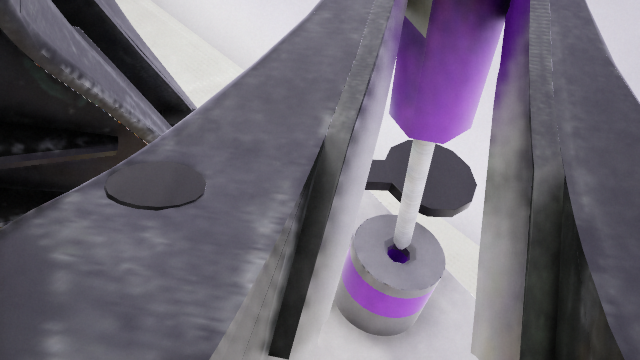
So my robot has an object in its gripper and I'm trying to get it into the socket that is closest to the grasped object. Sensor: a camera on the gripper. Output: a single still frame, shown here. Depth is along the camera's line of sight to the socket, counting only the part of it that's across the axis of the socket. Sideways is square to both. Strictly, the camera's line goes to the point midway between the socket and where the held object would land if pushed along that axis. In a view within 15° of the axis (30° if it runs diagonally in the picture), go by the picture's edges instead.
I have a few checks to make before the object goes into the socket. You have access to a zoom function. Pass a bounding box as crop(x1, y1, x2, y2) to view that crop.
crop(350, 170, 470, 290)
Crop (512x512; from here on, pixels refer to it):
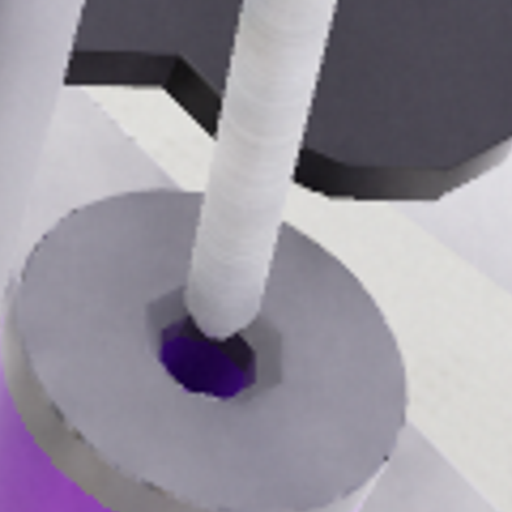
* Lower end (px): [217, 322]
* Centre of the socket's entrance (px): [214, 343]
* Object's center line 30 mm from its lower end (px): [263, 118]
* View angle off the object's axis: 24°
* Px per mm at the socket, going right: 14.8
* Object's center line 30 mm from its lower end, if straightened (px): [368, 20]
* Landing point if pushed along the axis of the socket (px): [206, 342]
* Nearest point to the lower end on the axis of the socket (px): [224, 323]
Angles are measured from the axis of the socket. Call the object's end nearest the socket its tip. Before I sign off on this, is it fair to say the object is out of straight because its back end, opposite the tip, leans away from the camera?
No
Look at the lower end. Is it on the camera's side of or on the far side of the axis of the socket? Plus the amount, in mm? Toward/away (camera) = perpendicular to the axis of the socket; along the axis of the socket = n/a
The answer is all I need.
0 mm
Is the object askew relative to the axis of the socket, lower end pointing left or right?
Right
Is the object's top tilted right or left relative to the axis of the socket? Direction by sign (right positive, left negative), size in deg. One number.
-6
